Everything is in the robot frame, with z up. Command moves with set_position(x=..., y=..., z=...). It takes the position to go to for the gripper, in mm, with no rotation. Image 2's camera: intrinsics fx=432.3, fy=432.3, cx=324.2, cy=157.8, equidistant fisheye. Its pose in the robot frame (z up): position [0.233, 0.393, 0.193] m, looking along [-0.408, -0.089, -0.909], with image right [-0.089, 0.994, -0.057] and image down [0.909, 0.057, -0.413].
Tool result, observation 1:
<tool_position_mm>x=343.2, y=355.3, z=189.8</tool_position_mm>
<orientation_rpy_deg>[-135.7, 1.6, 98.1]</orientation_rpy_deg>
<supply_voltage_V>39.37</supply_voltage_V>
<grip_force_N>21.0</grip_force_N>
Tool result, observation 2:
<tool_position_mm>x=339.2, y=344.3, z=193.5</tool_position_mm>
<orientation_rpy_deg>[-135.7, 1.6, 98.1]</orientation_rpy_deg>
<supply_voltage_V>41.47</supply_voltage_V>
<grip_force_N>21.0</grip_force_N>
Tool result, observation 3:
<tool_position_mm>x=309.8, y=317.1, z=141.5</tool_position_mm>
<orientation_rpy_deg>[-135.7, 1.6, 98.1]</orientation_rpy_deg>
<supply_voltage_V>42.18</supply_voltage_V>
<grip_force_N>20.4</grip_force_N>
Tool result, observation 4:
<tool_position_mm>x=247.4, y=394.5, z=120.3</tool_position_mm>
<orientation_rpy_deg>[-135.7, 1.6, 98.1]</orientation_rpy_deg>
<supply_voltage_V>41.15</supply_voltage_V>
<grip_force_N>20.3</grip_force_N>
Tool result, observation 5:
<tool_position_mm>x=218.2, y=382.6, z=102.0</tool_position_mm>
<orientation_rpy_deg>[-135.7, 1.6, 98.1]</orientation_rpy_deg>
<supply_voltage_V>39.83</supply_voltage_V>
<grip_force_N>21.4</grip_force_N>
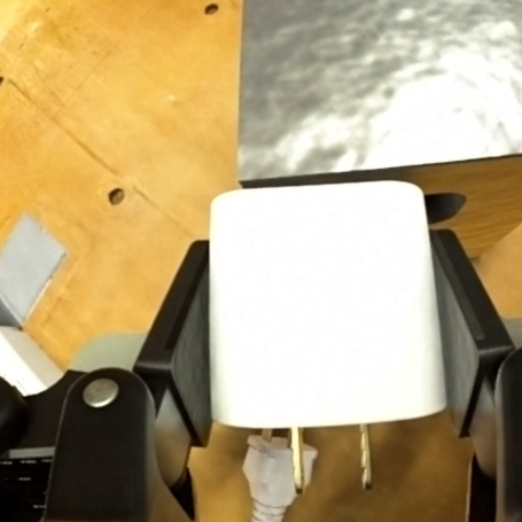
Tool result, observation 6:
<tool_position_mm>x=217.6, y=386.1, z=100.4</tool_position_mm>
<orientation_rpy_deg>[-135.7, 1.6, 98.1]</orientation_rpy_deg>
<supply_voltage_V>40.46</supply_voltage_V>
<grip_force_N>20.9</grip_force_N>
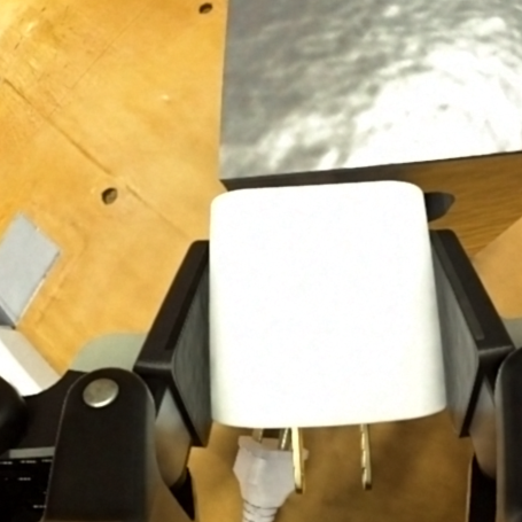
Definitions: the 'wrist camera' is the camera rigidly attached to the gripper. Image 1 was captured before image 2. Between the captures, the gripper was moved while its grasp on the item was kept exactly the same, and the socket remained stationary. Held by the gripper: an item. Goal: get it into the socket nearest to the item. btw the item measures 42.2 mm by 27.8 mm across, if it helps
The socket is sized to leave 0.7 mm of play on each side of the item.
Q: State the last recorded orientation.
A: [-135.7, 1.6, 98.1]
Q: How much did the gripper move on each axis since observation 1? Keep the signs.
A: x=-125.6, y=30.8, z=-89.4
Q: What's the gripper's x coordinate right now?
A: 217.6
